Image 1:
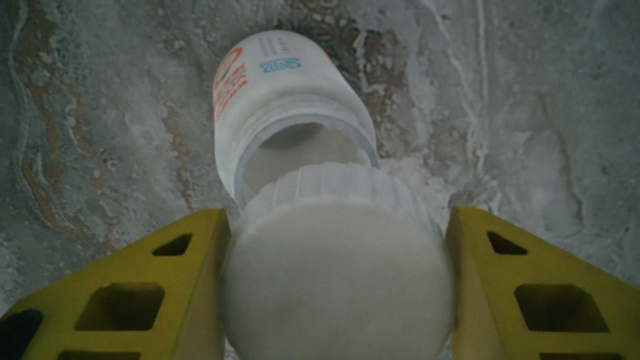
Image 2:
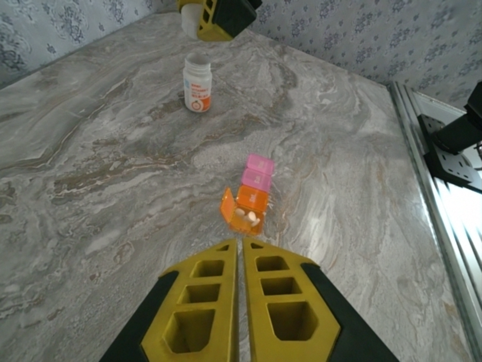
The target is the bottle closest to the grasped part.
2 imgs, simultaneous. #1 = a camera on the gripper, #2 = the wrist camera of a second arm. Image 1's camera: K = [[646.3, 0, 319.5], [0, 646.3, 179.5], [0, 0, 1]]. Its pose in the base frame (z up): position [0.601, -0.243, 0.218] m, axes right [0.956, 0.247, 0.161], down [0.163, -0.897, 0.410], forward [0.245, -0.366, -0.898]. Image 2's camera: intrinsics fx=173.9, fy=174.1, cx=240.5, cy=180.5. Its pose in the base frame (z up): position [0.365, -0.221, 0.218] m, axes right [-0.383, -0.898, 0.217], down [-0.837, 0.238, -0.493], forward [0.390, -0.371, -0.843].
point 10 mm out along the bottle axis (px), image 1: (315, 202)

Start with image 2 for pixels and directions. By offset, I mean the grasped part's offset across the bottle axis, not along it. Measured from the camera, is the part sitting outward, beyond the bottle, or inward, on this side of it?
Outward

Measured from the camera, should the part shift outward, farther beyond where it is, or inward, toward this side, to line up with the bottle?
Inward
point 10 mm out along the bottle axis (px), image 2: (198, 50)
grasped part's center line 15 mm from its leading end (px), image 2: (199, 14)
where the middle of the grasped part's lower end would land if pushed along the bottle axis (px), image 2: (198, 58)
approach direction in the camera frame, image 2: [-0.22, 0.49, 0.84]

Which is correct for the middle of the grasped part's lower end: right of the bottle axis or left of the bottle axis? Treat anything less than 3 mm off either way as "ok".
ok
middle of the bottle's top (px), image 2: (197, 58)
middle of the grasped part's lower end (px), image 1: (336, 264)

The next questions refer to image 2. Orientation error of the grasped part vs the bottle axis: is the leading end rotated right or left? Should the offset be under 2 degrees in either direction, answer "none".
none
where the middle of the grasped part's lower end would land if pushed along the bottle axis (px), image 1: (309, 187)

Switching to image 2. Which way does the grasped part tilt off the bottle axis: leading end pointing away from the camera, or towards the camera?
away

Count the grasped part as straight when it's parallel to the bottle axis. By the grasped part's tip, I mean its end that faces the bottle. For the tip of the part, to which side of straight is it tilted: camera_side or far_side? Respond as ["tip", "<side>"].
["tip", "far_side"]
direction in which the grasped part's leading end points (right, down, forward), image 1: [0.02, -0.34, 0.94]
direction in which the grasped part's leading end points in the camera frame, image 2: [-0.26, 0.31, 0.91]
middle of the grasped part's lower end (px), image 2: (198, 28)
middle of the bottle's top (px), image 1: (308, 184)

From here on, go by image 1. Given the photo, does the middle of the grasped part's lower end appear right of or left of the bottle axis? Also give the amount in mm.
0 mm
